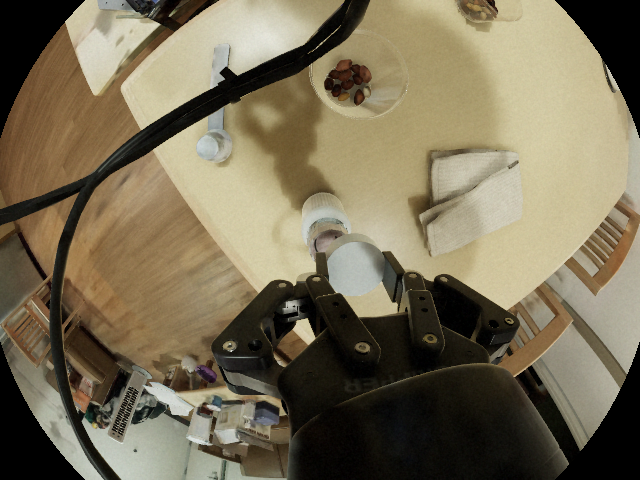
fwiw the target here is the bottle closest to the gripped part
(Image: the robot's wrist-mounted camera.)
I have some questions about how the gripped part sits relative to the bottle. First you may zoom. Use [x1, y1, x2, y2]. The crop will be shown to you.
[260, 190, 400, 330]
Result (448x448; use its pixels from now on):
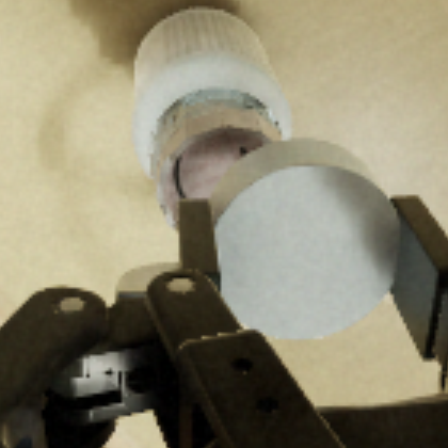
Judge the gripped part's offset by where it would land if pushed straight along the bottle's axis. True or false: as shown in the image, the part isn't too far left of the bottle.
True
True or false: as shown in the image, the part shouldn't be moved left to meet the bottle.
False
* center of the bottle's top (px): (227, 190)
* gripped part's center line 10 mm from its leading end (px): (302, 244)
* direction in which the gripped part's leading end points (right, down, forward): [-0.02, -0.35, 0.94]
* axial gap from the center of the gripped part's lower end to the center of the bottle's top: 26.0 mm
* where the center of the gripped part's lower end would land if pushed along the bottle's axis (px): (278, 174)
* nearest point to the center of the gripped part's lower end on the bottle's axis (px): (238, 243)
